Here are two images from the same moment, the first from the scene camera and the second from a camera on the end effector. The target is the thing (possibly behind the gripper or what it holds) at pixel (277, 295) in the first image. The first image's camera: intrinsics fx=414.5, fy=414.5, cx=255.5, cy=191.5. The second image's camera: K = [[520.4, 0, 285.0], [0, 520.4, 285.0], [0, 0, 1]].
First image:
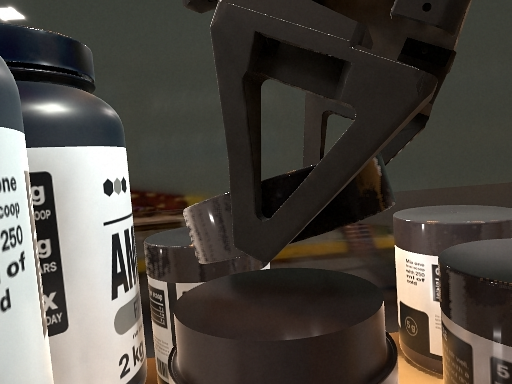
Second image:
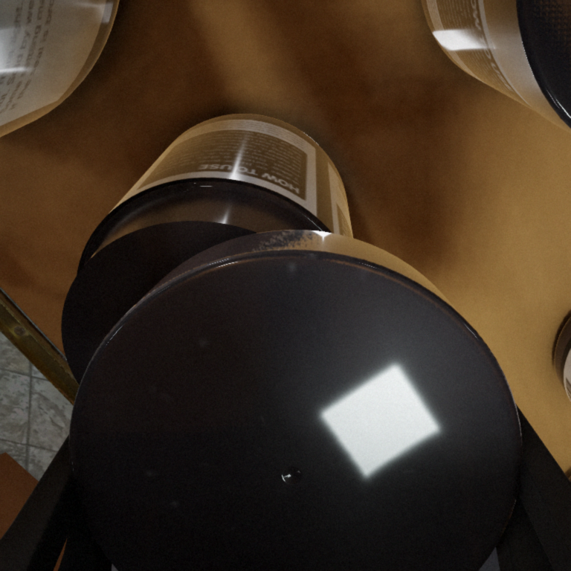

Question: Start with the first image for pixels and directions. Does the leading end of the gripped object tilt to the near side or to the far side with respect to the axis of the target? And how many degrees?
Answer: Near side, 6 degrees
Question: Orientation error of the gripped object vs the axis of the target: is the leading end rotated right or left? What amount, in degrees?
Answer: Right, 13 degrees
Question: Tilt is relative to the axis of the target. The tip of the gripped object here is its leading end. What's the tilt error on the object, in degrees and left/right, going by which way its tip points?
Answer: 13° right
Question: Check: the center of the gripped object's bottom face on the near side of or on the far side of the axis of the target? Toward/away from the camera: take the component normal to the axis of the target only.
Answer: Far side
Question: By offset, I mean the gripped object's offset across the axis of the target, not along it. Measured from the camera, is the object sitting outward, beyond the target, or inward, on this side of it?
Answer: Outward
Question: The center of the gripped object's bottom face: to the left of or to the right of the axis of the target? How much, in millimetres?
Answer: Right, 9.6 mm
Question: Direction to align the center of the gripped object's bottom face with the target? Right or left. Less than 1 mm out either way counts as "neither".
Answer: Left
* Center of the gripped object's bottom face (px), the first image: (295, 231)
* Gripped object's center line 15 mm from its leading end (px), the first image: (285, 200)
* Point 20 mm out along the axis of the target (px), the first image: (273, 247)
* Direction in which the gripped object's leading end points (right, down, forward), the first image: [0.29, 0.96, -0.04]
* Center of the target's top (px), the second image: (208, 356)
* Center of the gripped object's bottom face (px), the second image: (294, 414)
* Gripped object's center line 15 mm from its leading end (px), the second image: (293, 448)
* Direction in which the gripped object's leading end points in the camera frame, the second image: [0.03, -0.26, 0.96]
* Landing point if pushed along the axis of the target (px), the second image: (296, 359)
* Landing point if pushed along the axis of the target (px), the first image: (298, 277)
